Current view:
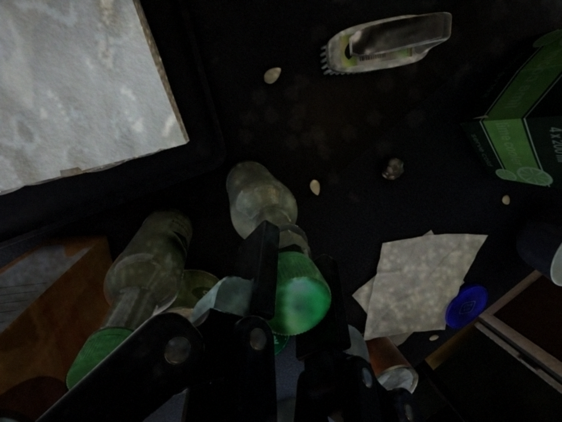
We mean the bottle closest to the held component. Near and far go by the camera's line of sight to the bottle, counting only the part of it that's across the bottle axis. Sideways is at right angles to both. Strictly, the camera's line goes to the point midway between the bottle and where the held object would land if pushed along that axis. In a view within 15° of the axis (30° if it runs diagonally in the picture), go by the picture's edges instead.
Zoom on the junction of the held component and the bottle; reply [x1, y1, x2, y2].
[220, 190, 350, 320]
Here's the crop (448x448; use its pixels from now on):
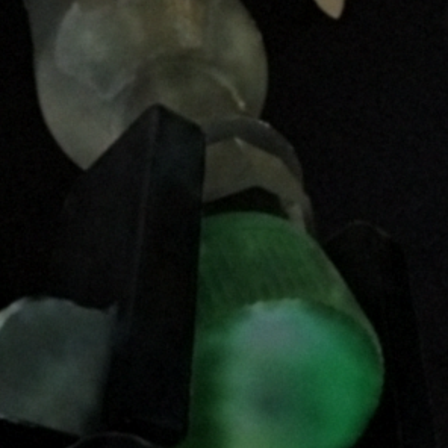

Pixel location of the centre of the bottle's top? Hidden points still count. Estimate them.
(245, 247)

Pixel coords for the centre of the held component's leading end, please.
(226, 310)

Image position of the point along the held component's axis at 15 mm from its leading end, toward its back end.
(265, 402)

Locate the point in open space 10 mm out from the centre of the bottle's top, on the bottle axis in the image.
(268, 290)

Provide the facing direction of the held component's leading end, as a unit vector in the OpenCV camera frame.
[-0.24, -0.35, 0.91]

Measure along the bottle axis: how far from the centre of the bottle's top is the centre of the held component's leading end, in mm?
14 mm

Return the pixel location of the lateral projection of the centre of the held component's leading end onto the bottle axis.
(277, 307)

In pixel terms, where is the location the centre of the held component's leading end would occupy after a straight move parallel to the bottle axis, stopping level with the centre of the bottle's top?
(199, 249)

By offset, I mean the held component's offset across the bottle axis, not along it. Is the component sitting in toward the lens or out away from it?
in

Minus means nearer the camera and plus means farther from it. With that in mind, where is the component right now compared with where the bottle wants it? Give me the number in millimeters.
-3 mm

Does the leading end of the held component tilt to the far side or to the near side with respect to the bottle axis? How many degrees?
near side, 1.2 degrees

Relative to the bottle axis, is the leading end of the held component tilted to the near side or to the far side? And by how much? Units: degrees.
near side, 1.2 degrees

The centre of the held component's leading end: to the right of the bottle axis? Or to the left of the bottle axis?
left

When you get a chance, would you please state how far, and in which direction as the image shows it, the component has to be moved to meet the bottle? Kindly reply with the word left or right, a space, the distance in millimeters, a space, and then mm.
right 5 mm

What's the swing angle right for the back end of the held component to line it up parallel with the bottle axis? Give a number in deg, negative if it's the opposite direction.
0.6

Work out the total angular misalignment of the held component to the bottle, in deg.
1.3 degrees
